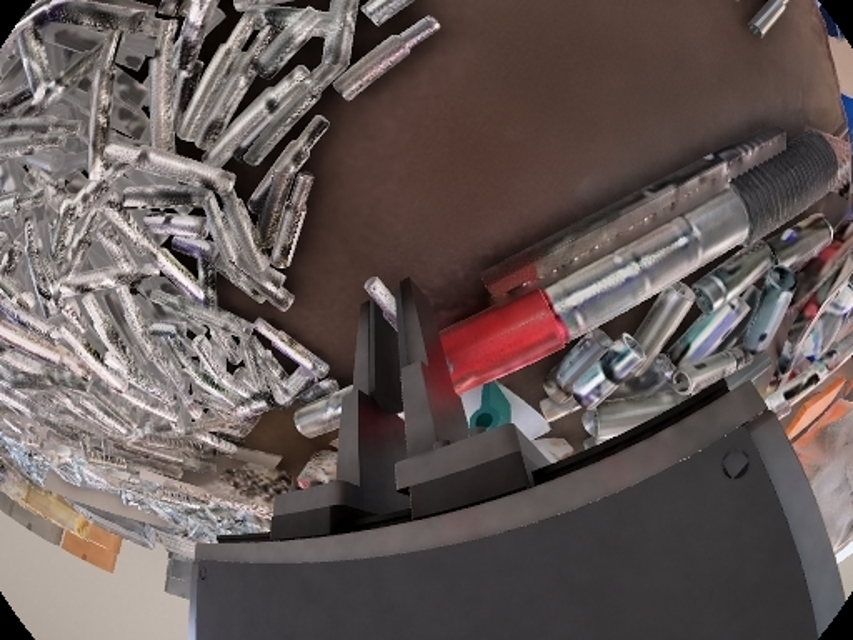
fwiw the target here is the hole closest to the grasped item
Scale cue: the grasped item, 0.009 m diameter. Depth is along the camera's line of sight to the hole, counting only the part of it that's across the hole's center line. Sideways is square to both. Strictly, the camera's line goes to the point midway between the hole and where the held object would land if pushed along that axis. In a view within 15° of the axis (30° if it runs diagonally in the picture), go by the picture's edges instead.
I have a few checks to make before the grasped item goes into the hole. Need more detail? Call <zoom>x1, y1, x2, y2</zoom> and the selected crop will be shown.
<zoom>350, 310, 520, 480</zoom>
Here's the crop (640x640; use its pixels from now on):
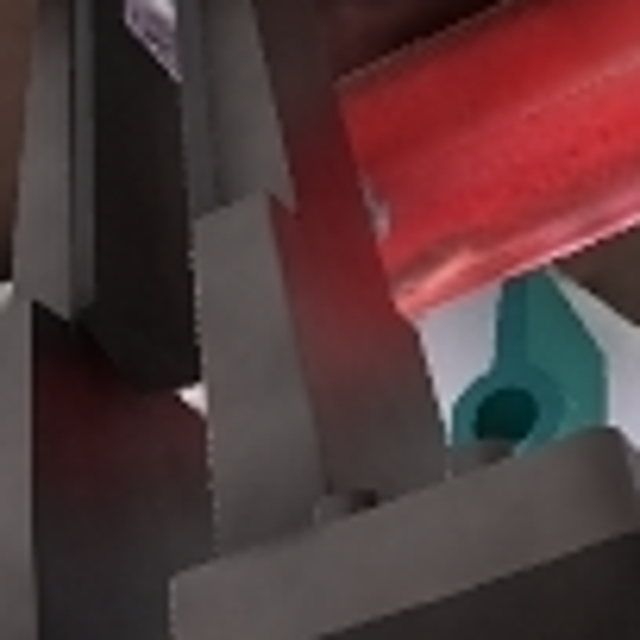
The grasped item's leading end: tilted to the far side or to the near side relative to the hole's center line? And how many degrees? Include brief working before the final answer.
If it were straight, the grasped item would be seen about 45° from end-on
It's seen about 46° from end-on
Its tail end leans 46 - 45 = 1° to the far side, so its leading end points to the near side
So: near side, 1 deg
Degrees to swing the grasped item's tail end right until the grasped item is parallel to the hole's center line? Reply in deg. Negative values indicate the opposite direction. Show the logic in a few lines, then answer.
Leading end at [357, 228]
30 mm back along its center line: [222, 67]
If it were straight, that would be at [225, 69]
The difference has a component of 1.6 px left
At about 9.69 px/mm, that's 1.6 / 9.69 = 0.2 mm
Its tail end leans asin(0.2 / 30) = 0° that way
So: 0
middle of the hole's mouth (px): [505, 417]
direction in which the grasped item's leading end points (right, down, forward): [0.50, 0.64, 0.58]
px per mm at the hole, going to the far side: 5.7
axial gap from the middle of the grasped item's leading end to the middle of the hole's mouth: 46.8 mm
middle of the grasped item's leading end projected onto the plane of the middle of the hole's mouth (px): [504, 403]
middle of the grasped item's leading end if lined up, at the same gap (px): [356, 244]
